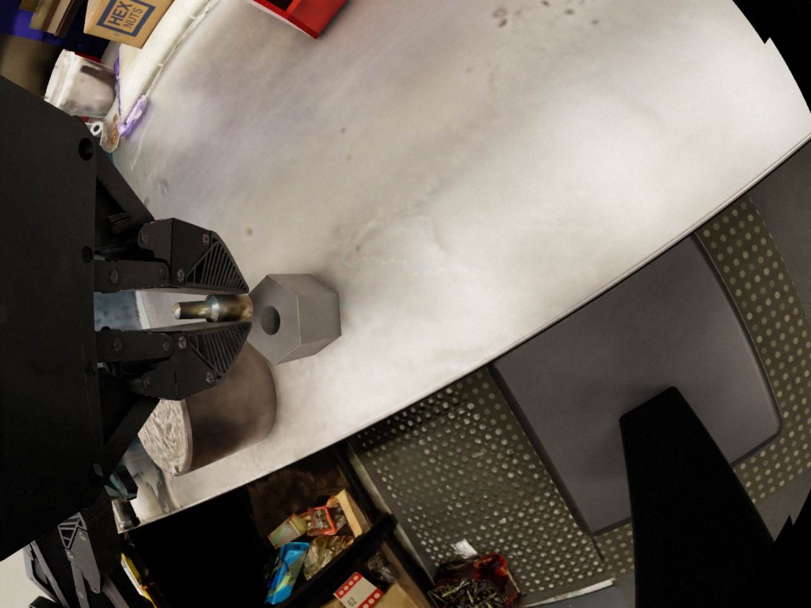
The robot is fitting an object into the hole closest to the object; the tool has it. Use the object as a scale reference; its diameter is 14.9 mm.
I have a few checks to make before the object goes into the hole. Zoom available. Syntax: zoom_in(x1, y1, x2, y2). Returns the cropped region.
zoom_in(150, 210, 300, 360)
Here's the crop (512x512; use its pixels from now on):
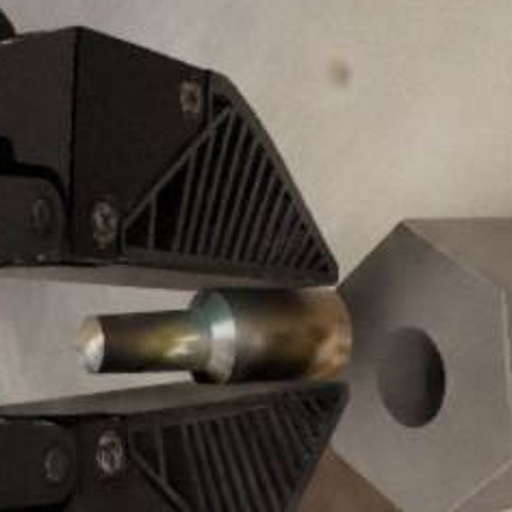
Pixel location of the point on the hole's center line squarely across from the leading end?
[380, 380]
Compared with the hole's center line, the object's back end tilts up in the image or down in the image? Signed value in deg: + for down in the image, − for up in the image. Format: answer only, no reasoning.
-2
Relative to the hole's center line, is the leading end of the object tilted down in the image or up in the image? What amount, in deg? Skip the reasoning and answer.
Down, 2°
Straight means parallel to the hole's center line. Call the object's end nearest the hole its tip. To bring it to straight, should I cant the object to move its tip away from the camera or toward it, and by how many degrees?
Tip away from the camera, 2°
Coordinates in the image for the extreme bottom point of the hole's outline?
[415, 428]
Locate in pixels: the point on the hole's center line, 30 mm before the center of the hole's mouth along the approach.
[255, 397]
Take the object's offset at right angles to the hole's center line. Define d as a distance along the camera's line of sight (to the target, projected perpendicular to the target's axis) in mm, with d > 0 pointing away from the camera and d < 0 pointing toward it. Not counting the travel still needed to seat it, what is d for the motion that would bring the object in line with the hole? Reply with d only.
-13
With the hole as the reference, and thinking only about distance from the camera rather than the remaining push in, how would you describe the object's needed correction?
Closer to the camera
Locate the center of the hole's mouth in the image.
[409, 376]
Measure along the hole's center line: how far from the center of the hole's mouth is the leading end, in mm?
6 mm
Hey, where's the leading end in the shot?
[322, 334]
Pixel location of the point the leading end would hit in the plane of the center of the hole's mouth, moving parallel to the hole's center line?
[351, 331]
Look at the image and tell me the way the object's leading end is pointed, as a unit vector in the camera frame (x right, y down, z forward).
[0.48, -0.03, 0.88]
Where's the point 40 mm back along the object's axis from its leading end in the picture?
[101, 344]
